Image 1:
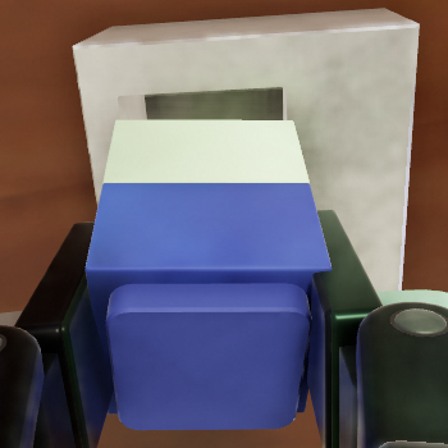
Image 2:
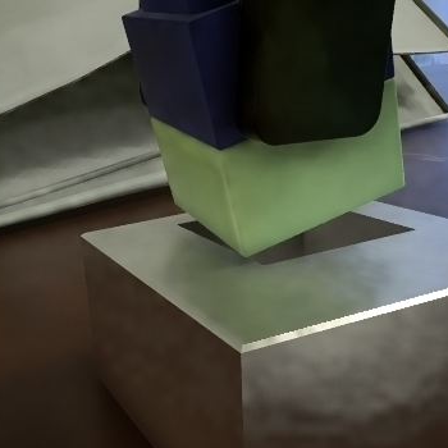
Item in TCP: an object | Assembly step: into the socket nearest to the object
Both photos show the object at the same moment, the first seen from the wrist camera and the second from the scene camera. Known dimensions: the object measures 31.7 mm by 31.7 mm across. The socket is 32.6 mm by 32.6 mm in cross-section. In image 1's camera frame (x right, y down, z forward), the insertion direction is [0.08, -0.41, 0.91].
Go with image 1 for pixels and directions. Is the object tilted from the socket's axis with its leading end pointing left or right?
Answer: left
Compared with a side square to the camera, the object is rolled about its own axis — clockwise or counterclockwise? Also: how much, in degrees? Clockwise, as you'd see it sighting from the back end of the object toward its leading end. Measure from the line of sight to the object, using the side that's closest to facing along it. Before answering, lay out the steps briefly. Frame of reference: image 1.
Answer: Across its leading end, its midline runs from (122, 192) to (285, 191)
Square to the camera, that would run from (122, 193) to (285, 190)
So it's rolled about 2° clockwise
Answer: clockwise, 2°
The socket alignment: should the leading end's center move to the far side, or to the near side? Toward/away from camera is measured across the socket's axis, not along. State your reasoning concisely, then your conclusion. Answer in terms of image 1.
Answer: Image 1: leading end at (204, 191), socket at (206, 172)
Image 2: leading end at (278, 196), socket at (287, 226)
Let g be the gap along the axis, d the offset away from image 1's camera, and s the offset to the right in image 1
s ≈ 0.4 mm
In image 1 it looks 3.8 mm out along the axis: 0.34 g + 0.94 d = 3.8
In image 2 it looks 5.9 mm out along the axis: 0.96 g - 0.09 d - 0.27 s = 5.9
Solving: g = 6.4 mm, d = 1.7 mm
Answer: near side
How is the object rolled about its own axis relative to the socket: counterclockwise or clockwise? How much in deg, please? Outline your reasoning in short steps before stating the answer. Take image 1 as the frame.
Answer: Across its leading end, its midline runs from (122, 192) to (285, 191)
Matched to the socket, that would run from (122, 198) to (285, 185)
So it's rolled about 5° clockwise
Answer: clockwise, 5°
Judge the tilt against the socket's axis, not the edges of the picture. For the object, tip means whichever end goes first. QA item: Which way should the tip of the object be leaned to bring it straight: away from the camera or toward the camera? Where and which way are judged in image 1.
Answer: The tip should be leaned 13° away from the camera.
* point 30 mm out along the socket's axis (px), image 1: (190, 234)
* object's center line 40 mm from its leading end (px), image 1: (207, 354)
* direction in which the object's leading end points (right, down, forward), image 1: [-0.02, -0.63, 0.78]
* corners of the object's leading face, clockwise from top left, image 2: (174, 204), (304, 147), (406, 186), (245, 259)
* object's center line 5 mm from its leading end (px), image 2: (274, 173)
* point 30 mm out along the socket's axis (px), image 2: (286, 67)
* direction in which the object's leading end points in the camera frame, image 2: [0.31, 0.83, 0.47]
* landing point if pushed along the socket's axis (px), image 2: (279, 228)
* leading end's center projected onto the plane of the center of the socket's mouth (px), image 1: (206, 180)
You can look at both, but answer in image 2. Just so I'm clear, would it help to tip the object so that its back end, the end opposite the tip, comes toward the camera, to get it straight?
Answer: No
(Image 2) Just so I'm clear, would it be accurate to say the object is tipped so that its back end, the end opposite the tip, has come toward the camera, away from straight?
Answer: Yes
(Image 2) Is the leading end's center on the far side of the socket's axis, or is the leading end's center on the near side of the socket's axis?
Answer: near side
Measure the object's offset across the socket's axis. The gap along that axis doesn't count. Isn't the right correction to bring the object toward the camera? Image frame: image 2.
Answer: No
